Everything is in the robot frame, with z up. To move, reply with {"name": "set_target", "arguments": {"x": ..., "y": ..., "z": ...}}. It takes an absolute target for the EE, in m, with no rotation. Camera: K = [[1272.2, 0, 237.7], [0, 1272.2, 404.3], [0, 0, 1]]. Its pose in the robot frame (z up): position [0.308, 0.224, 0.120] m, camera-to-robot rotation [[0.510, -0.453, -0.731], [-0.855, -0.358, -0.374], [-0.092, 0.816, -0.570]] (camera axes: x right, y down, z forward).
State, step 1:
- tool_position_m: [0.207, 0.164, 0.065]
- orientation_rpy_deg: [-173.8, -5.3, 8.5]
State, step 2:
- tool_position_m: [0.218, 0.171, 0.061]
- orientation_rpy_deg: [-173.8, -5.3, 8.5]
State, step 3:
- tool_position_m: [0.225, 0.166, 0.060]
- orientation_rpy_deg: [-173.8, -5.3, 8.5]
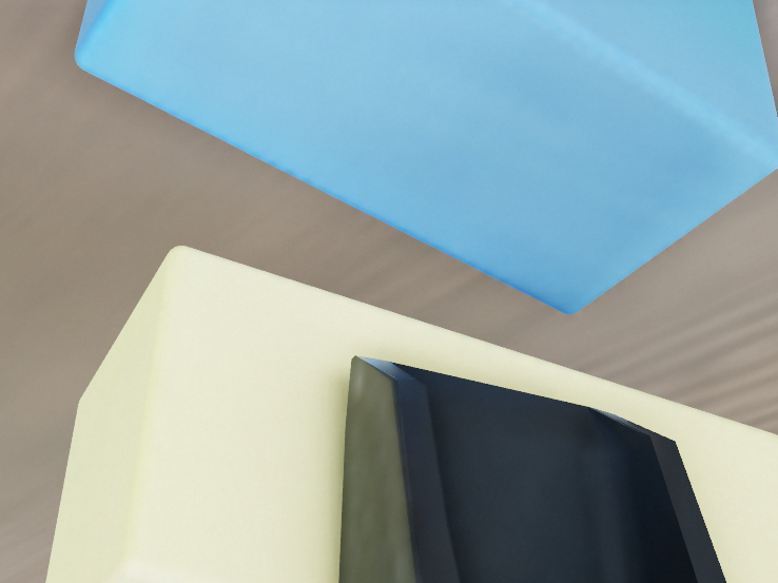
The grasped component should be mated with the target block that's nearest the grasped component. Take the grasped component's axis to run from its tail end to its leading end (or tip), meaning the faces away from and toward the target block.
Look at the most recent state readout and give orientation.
[-173.8, -5.3, 8.5]

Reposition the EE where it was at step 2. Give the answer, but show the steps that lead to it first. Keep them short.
Now at [0.225, 0.166, 0.060]
Move by [-0.007, 0.005, 0.001]
x: 0.225 - 0.007 = 0.218
y: 0.166 + 0.005 = 0.171
z: 0.060 + 0.001 = 0.061
=> {"name": "set_target", "arguments": {"x": 0.218, "y": 0.171, "z": 0.061}}

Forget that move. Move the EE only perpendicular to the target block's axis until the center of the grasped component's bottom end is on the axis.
{"name": "set_target", "arguments": {"x": 0.242, "y": 0.178, "z": 0.060}}
